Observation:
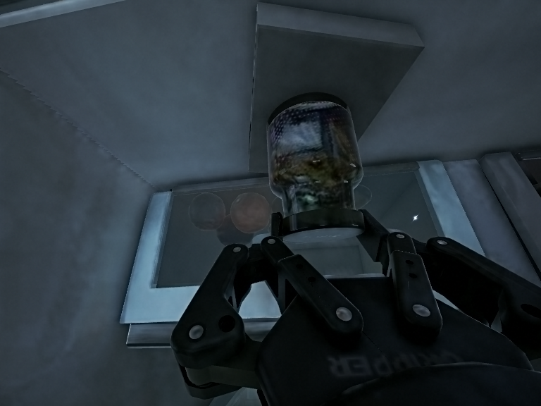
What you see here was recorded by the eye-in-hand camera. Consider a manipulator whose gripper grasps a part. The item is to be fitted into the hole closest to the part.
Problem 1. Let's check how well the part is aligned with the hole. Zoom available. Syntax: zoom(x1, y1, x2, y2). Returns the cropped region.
zoom(210, 20, 470, 280)
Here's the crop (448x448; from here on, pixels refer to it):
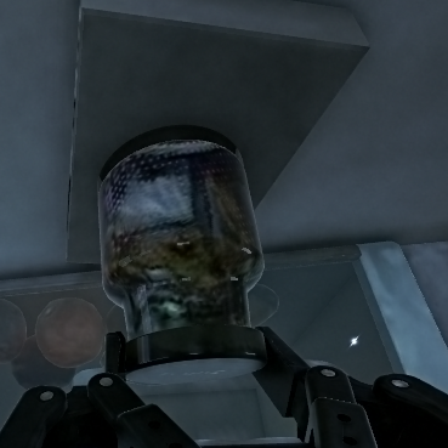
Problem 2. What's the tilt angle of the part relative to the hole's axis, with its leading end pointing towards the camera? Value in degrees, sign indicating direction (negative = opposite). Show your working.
Leading end at (169, 189)
50 mm back along its center line: (181, 283)
If it were straight, that would be at (180, 277)
The difference has a component of 6.9 px further from the camera
At about 1.14 px/mm, that's 6.9 / 1.14 = 6.1 mm
Its back end leans asin(6.1 / 50) = 7° that way, so its leading end points nearer to the camera
Final answer: +7
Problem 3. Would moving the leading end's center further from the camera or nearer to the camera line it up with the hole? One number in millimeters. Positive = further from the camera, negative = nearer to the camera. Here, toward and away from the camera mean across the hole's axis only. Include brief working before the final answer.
Leading end at (169, 189), hole at (168, 188)
Gap along the axis ≈ 5.8 mm
Pushed straight in, it lands at (167, 180)
Its miss has a component of 7.6 px nearer to the camera
Scale that way ≈ 1.44 px/mm
Offset = 7.6 / 1.44 = 5.3 mm
Final answer: +5.3
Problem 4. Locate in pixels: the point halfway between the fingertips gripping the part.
(183, 346)
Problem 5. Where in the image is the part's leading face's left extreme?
(102, 202)
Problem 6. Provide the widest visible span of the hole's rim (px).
149
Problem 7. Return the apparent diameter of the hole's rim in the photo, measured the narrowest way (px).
105
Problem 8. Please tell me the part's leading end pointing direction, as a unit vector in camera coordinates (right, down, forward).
[-0.05, -0.95, 0.32]
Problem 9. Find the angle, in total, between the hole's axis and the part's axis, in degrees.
7
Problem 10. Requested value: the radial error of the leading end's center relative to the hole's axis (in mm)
5.2
